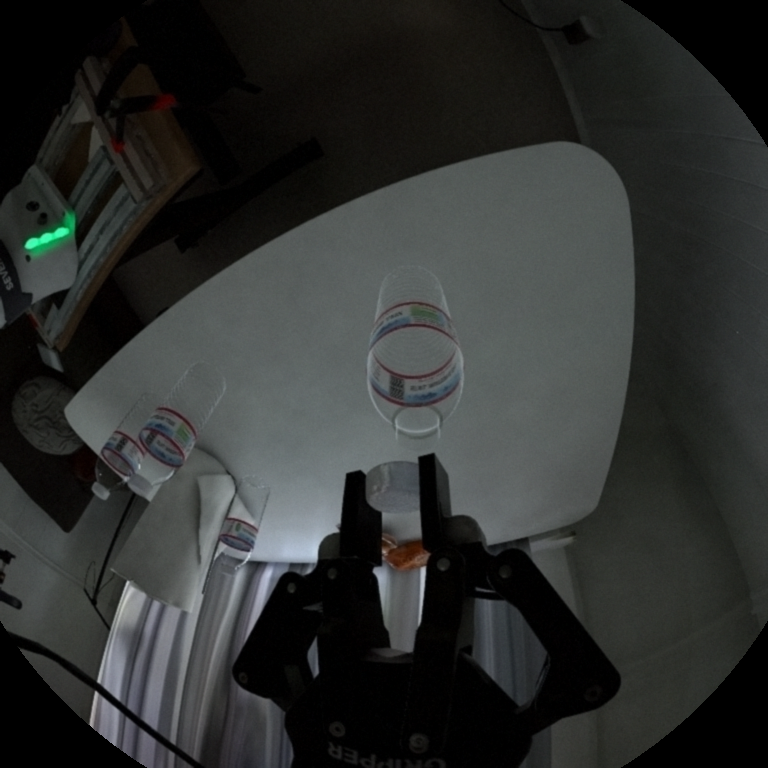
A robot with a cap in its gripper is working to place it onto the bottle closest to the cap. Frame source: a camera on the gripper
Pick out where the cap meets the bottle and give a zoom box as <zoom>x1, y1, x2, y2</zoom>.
<zoom>330, 360, 500, 530</zoom>
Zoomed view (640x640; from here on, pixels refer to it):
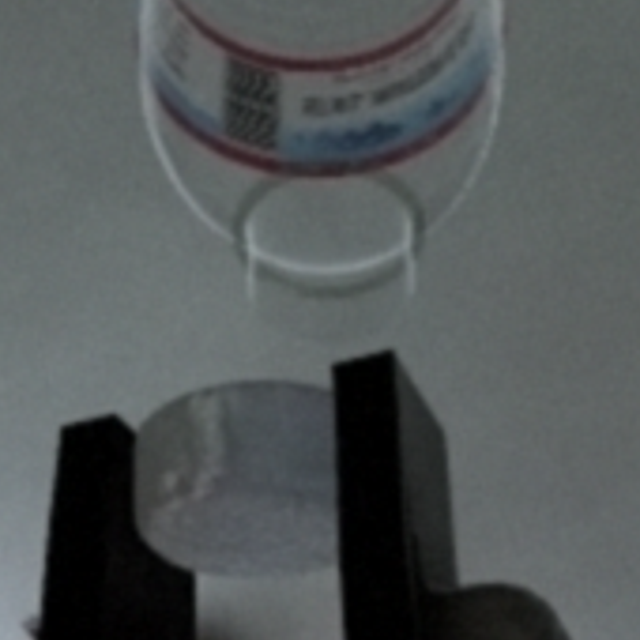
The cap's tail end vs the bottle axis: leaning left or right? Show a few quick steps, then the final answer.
Leading end at [259, 443]
10 mm back along its center line: [261, 521]
If it were straight, that would be at [257, 517]
The difference has a component of 3.5 px right
At about 9.16 px/mm, that's 3.5 / 9.16 = 0.4 mm
Its tail end leans asin(0.4 / 10) = 2° that way, so its leading end points left
Answer: Right
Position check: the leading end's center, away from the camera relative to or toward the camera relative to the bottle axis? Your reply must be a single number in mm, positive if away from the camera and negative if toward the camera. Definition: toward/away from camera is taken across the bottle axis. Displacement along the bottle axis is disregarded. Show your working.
Leading end at [259, 443], bottle at [331, 289]
Gap along the axis ≈ 29.6 mm
Pushed straight on, it lands at [264, 257]
Its miss has a component of 32.9 px toward the camera
Scale that way ≈ 5.06 px/mm
Offset = 32.9 / 5.06 = 6.5 mm
Answer: -6.5
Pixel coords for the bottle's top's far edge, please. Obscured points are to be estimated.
[329, 341]
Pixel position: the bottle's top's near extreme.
[332, 231]
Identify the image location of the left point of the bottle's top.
[247, 290]
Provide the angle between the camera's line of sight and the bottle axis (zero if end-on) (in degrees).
48 degrees
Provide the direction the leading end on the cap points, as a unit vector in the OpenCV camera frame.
[0.01, -0.69, 0.72]
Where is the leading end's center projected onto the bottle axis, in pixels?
[336, 473]
